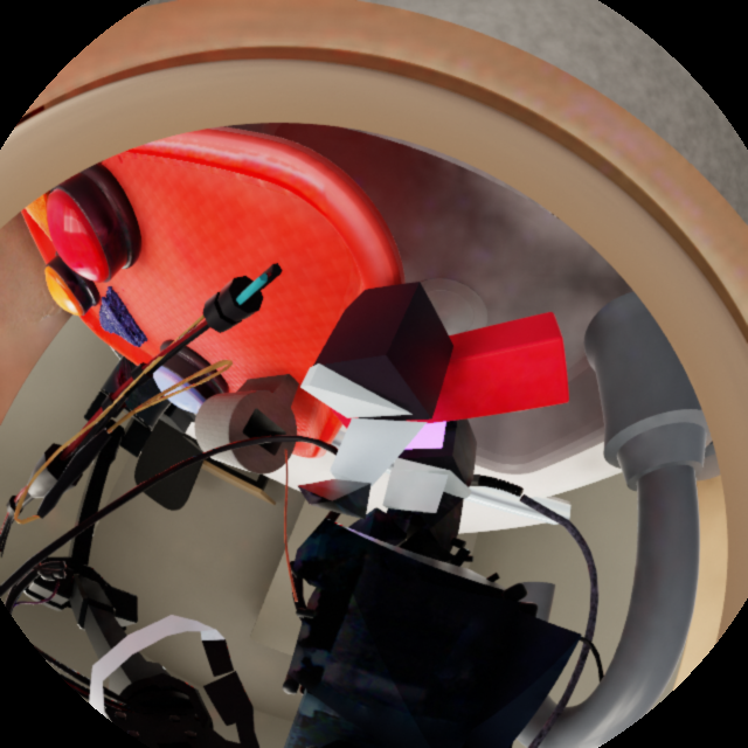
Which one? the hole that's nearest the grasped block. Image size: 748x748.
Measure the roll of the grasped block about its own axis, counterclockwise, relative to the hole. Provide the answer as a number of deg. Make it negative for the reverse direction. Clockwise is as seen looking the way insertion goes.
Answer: -9
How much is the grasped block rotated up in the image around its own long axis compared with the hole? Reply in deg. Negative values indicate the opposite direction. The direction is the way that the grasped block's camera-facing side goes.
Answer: 9
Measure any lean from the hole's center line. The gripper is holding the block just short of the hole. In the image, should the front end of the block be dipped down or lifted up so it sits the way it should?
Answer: up
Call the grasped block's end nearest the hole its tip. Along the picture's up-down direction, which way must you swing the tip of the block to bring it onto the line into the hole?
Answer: Upward
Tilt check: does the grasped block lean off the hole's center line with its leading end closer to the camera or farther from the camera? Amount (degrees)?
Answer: 3 degrees closer
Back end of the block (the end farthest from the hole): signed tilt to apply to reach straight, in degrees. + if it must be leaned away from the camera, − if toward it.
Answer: -3°
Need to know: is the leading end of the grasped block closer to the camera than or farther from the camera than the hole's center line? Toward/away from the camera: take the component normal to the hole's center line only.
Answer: Closer
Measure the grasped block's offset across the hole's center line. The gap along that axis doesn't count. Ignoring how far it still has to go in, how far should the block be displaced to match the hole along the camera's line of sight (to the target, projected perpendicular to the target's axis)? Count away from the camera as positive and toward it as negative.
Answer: +12 mm
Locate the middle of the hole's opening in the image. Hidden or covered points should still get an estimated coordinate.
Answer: [265, 432]
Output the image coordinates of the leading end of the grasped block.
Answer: [338, 399]
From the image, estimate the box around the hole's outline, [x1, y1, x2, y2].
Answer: [241, 407, 286, 456]
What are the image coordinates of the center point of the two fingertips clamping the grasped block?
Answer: [428, 369]
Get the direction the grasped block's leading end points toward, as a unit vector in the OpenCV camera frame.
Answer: [-0.84, 0.18, 0.52]
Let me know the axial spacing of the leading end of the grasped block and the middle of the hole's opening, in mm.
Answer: 71
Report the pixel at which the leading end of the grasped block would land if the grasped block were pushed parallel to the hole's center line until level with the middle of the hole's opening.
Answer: [249, 402]
